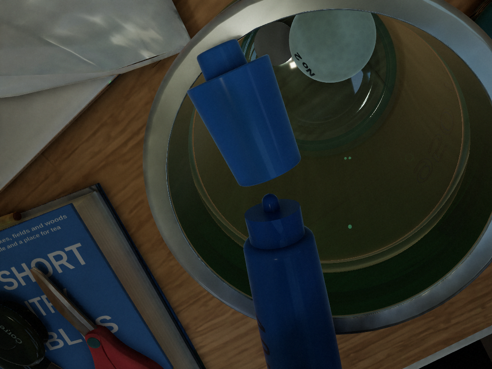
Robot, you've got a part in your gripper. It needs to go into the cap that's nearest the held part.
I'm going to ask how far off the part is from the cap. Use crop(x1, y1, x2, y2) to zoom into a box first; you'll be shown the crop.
crop(180, 100, 430, 350)
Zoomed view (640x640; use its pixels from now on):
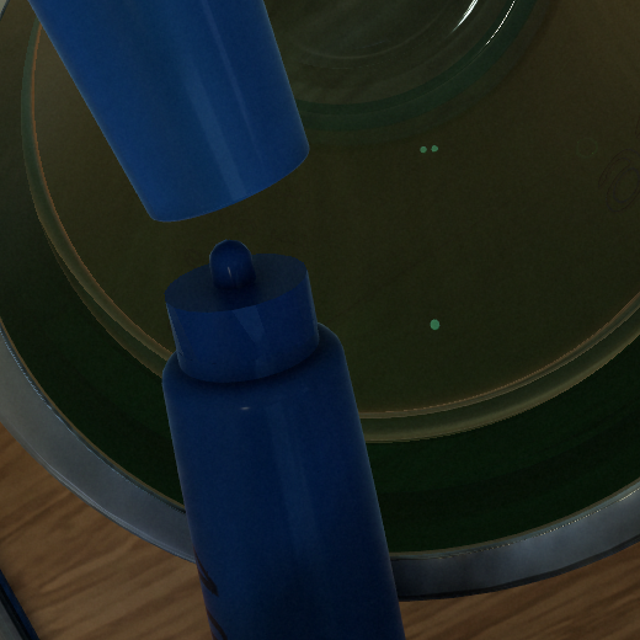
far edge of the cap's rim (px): (221, 166)
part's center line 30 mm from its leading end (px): (289, 544)
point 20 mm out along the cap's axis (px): (318, 386)
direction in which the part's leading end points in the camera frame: [-0.21, -0.93, -0.29]
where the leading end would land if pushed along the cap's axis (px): (205, 192)
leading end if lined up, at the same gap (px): (251, 231)
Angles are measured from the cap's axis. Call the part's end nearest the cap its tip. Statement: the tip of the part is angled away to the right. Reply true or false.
true
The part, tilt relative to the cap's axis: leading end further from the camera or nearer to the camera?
nearer
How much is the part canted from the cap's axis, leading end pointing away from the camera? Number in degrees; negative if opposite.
-2
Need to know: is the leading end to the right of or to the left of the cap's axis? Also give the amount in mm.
left, 2.2 mm
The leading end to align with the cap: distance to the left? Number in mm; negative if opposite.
-2.2
